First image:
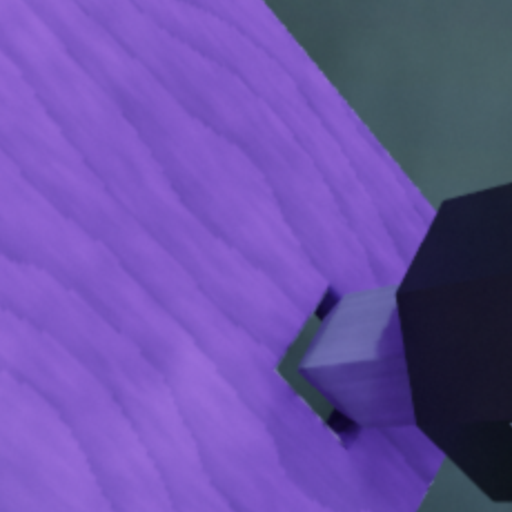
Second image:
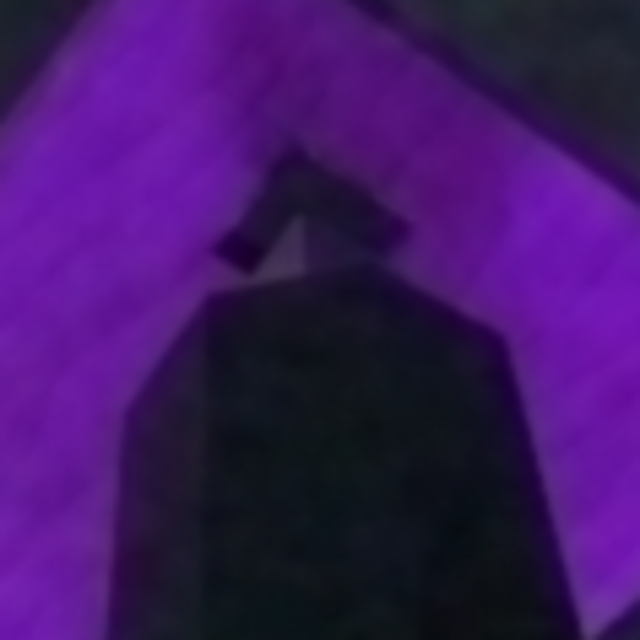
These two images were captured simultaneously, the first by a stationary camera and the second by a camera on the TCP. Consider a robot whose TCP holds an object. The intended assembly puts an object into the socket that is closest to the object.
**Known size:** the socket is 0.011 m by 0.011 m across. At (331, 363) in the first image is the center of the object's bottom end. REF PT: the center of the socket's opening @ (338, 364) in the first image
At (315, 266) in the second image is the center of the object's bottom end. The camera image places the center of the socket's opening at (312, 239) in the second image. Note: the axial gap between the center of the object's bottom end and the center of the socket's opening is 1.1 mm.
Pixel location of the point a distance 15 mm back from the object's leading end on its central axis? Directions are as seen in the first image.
(433, 350)
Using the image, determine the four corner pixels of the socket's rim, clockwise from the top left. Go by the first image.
(331, 287), (396, 360), (346, 443), (276, 368)
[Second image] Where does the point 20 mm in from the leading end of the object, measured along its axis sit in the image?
(326, 404)
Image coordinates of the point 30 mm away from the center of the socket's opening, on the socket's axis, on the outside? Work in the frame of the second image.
(330, 465)
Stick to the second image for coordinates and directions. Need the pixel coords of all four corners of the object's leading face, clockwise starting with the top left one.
(299, 204), (385, 252), (329, 326), (244, 280)
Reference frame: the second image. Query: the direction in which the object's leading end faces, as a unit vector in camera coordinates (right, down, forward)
[-0.11, -0.43, 0.90]
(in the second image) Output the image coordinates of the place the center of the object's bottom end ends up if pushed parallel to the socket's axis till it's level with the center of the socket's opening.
(314, 259)
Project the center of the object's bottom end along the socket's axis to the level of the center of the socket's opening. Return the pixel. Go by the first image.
(325, 364)
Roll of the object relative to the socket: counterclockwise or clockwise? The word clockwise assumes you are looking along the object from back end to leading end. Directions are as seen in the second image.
counterclockwise
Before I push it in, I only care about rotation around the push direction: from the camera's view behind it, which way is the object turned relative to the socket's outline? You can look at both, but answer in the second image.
Counterclockwise
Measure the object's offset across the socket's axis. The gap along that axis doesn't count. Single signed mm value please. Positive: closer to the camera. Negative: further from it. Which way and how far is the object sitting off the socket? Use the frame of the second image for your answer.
-2
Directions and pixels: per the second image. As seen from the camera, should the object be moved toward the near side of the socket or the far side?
near
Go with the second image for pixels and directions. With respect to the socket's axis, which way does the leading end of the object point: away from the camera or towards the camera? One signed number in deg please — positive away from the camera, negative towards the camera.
2
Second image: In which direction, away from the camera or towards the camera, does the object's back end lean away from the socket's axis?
towards
